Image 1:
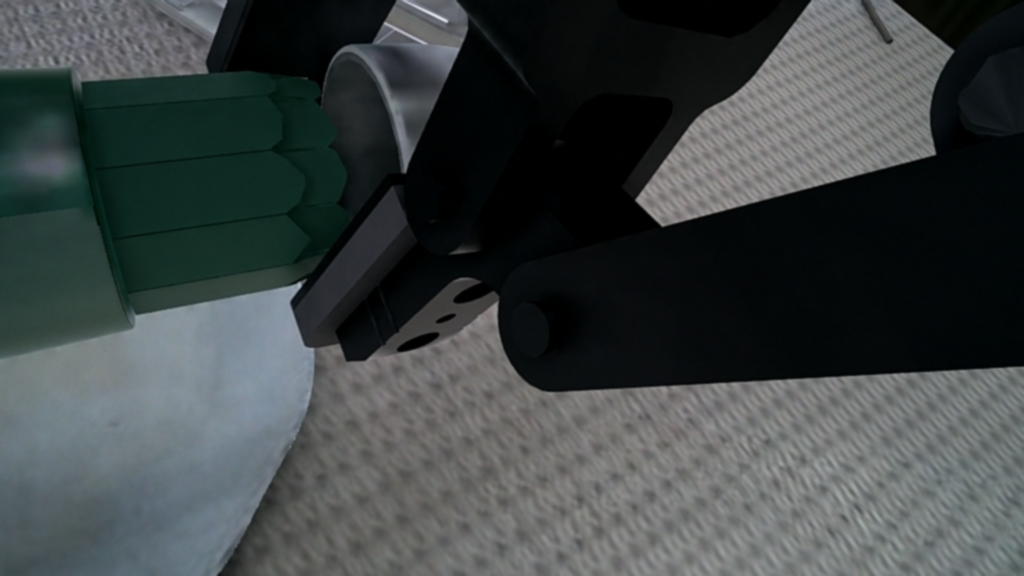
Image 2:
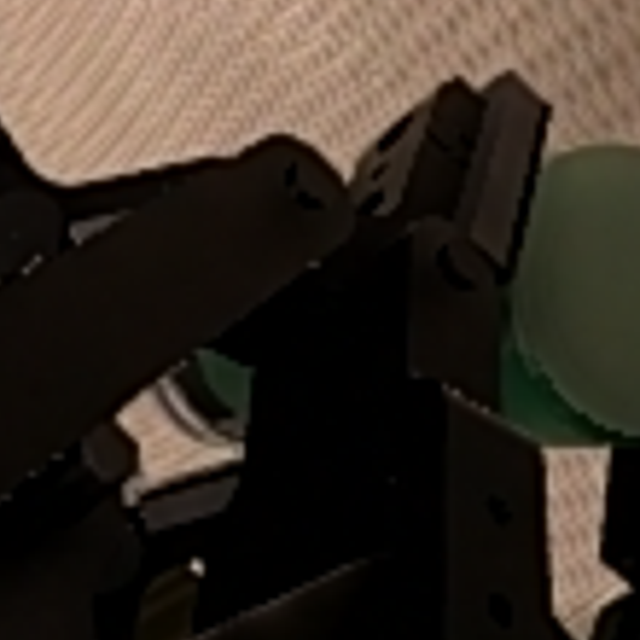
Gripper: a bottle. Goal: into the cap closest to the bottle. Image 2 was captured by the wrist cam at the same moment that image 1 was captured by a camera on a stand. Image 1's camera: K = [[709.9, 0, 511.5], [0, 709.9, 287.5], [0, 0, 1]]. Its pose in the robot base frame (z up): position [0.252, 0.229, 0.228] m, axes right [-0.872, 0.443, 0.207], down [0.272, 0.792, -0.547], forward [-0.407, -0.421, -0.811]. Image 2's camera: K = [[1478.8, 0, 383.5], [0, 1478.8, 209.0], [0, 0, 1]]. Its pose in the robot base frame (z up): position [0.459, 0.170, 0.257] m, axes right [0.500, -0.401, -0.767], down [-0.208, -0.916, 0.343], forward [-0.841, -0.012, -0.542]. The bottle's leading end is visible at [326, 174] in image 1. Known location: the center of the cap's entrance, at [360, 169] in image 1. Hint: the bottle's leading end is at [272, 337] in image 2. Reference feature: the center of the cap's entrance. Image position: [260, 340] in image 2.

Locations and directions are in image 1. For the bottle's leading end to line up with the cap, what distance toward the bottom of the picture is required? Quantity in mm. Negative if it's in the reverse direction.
-0.1
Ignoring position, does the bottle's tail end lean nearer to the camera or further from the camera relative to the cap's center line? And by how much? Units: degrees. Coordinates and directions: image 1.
further, 6 degrees
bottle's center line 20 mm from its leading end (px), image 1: [192, 191]
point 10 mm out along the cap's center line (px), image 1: [299, 176]
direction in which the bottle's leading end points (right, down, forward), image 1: [0.89, -0.19, 0.41]
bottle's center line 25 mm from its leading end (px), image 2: [339, 329]
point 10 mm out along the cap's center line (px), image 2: [279, 335]
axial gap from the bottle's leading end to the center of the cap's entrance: 5.7 mm
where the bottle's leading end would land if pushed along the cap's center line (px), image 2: [261, 340]
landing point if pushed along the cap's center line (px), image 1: [359, 169]
